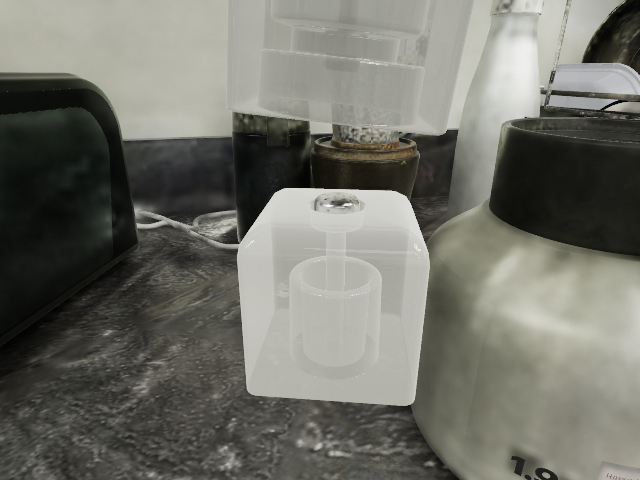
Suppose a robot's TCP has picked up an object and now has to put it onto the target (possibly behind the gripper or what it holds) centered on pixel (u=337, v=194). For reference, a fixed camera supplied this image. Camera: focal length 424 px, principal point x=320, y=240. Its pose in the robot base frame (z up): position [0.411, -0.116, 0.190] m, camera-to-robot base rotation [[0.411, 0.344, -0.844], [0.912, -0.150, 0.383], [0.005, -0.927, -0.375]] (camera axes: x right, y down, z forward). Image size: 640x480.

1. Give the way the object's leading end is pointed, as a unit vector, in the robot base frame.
[-0.06, -0.08, -0.99]

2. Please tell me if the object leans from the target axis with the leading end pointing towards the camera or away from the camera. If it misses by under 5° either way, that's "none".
none

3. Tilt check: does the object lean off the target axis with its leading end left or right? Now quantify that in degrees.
6° left

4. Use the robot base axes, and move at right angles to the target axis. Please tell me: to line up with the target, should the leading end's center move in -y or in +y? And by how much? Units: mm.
0.8 mm +y

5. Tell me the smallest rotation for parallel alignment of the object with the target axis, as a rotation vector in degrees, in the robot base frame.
[5, -4, 0]

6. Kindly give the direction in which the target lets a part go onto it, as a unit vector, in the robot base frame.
[0.00, 0.00, -1.00]

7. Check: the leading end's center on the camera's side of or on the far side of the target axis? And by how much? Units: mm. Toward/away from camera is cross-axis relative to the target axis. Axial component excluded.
0.7 mm to the camera's side
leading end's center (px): x=336, y=111
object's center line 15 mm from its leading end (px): x=344, y=48
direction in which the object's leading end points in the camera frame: [-0.11, 0.91, 0.40]
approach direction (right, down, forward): [0.00, 0.93, 0.38]
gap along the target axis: 22.2 mm
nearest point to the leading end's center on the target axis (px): x=338, y=111
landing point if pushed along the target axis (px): x=335, y=195
